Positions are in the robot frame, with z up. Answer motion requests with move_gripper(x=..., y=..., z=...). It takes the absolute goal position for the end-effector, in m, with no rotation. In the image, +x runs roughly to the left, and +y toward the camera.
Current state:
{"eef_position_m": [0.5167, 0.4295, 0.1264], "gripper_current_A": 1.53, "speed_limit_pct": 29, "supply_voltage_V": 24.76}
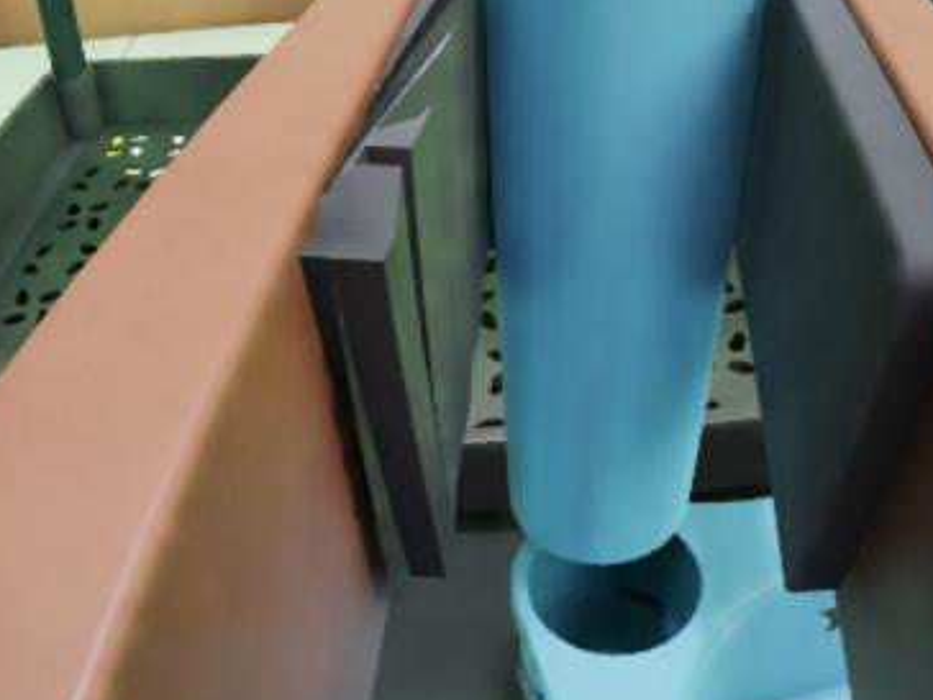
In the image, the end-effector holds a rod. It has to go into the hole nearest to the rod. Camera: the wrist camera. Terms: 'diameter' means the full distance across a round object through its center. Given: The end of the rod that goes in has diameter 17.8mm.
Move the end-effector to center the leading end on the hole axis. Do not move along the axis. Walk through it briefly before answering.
Now at [0.5167, 0.4295, 0.1264]
Move by [-0.0022, 0.0010, 0.0000]
x: 0.5167 - 0.0022 = 0.5145
y: 0.4295 + 0.0010 = 0.4305
z: 0.1264 + 0.0000 = 0.1264
So: move_gripper(x=0.5145, y=0.4305, z=0.1264)

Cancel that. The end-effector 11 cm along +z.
move_gripper(x=0.5167, y=0.4295, z=0.2364)
